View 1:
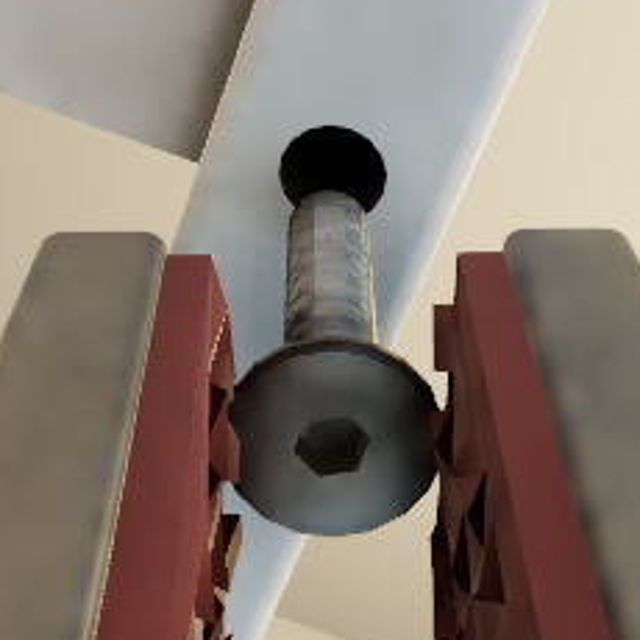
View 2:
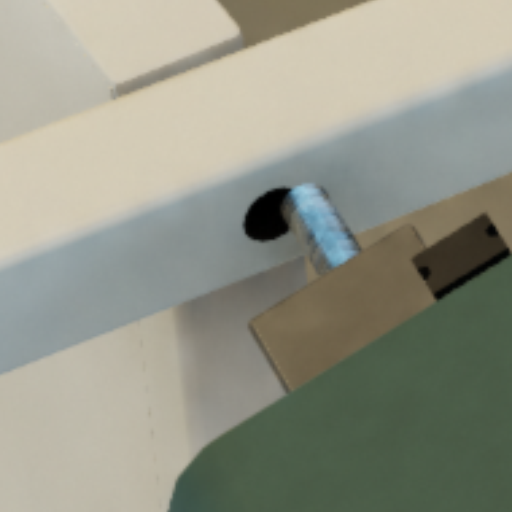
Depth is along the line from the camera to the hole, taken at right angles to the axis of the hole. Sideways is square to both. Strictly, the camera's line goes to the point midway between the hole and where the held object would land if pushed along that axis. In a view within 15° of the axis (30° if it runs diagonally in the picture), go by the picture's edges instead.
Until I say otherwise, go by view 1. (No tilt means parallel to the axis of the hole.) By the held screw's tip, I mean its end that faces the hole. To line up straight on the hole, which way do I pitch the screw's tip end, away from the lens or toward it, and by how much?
Toward the lens, 6.8°
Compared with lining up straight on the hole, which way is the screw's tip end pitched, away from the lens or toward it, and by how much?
Away from the lens, 6.8°
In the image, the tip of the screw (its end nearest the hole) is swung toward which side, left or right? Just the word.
left
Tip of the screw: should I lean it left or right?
Right.
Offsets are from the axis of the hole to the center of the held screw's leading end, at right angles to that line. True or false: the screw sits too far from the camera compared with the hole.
True
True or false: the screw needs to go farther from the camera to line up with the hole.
False
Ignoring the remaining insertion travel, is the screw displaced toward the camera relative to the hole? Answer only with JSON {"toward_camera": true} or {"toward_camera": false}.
{"toward_camera": false}
